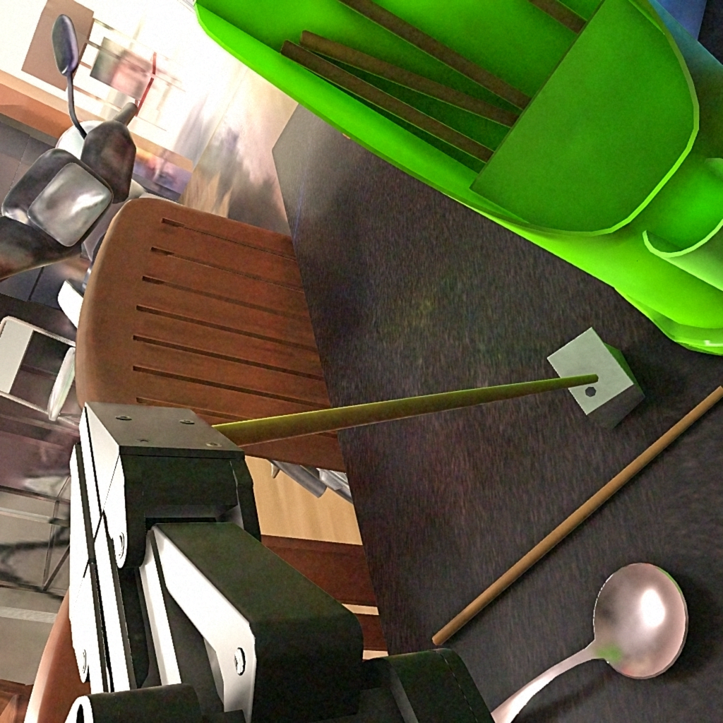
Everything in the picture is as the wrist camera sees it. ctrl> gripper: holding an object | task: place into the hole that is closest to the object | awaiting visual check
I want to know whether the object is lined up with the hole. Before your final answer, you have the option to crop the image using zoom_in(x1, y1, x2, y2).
zoom_in(540, 330, 640, 430)
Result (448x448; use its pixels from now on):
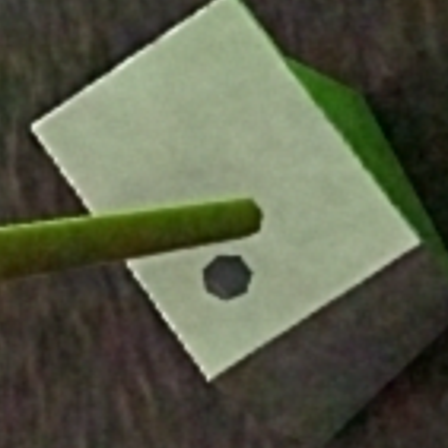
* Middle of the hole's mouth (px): [227, 277]
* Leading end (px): [243, 217]
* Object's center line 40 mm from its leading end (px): [47, 248]
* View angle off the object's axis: 28°
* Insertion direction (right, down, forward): [0.48, 0.24, 0.84]
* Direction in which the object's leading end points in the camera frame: [0.71, -0.06, 0.70]
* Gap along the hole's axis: 24.3 mm
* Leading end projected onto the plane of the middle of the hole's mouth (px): [287, 263]
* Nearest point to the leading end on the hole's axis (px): [179, 231]

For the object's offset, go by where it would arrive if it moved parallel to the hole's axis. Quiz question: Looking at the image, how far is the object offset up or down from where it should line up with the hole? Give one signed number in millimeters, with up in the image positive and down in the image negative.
+0.8 mm

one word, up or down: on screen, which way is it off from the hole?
up

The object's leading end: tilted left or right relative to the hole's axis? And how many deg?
Right, 18°

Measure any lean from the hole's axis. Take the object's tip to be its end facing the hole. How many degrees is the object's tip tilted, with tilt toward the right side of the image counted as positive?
18°

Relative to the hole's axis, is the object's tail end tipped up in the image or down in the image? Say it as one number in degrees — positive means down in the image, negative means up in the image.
14

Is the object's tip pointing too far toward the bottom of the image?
No
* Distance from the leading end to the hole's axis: 6.8 mm
